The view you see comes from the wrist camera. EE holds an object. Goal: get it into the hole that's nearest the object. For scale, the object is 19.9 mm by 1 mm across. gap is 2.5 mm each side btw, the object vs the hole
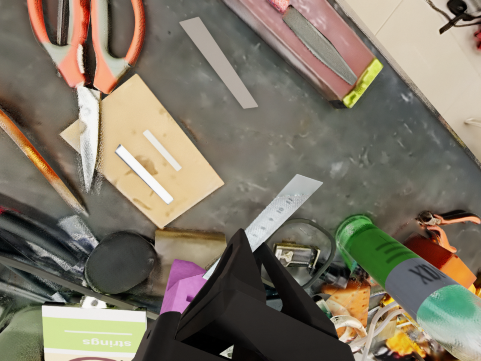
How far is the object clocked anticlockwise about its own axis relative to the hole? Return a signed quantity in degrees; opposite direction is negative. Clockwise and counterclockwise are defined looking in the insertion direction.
-7
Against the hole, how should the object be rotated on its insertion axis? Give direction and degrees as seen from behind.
Anticlockwise 7°
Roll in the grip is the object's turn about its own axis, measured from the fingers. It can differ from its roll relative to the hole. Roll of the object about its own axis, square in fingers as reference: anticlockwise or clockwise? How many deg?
anticlockwise, 1°
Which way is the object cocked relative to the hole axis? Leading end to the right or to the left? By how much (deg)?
left, 1°
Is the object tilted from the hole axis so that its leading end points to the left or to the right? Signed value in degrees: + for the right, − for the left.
-1
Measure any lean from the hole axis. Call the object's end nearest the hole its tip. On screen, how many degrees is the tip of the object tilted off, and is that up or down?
9°, down
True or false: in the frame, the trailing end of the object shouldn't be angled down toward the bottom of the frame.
False
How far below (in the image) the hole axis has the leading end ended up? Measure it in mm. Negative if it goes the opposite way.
-9.7
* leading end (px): (210, 281)
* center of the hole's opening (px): (198, 300)
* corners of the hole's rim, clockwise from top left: (187, 294), (210, 300), (209, 307), (185, 301)
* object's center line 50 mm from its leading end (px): (240, 250)
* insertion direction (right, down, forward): [-0.55, 0.64, 0.54]
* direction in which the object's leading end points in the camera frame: [-0.56, 0.72, 0.41]
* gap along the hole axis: 22.3 mm
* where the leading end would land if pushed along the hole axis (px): (199, 289)
